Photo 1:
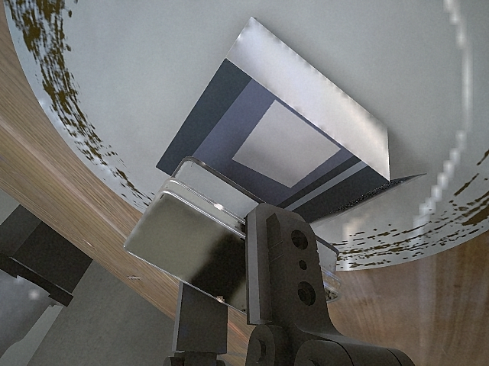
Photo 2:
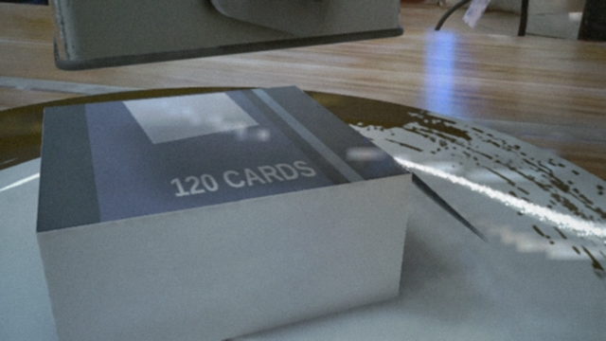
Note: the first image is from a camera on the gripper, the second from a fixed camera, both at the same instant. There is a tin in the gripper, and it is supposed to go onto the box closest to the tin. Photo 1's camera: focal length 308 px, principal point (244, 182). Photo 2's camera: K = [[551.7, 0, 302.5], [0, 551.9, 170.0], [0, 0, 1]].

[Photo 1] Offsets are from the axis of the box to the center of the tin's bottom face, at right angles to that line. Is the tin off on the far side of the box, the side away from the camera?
Yes
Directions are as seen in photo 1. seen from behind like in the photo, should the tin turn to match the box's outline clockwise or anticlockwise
clockwise
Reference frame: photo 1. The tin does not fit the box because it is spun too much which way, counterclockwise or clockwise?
counterclockwise
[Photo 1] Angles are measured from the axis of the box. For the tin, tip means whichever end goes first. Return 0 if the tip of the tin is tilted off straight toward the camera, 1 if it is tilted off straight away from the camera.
1
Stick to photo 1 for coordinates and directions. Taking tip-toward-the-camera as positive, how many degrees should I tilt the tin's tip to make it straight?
5 degrees
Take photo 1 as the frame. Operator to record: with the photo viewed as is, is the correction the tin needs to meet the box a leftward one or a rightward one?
Rightward
